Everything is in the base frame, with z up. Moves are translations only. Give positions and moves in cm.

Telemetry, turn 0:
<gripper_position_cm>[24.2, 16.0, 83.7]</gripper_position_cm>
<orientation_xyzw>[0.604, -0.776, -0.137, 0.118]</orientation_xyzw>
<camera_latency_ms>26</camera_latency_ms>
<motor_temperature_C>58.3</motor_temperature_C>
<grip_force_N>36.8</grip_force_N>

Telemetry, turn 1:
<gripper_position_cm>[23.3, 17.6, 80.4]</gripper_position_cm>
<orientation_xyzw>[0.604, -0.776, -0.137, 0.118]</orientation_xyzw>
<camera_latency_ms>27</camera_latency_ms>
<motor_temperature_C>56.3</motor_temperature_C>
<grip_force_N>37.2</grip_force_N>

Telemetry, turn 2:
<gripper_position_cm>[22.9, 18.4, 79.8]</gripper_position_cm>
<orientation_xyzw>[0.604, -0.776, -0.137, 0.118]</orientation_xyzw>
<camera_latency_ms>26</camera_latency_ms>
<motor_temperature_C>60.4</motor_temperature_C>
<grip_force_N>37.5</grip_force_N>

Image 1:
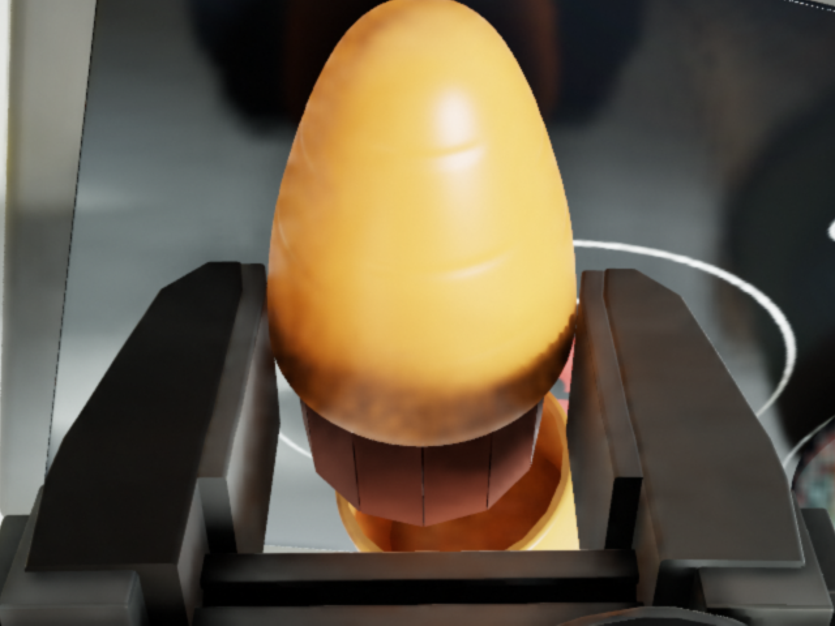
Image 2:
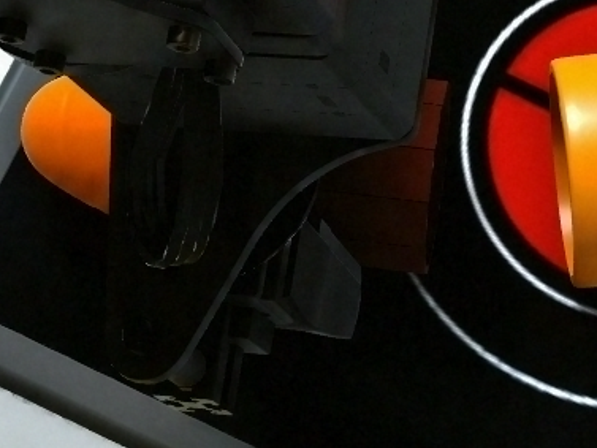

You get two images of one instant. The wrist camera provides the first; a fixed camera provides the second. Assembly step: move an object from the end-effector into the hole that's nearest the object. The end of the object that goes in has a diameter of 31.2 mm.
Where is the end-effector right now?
[22.9, 18.4, 79.8]
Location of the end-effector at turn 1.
[23.3, 17.6, 80.4]
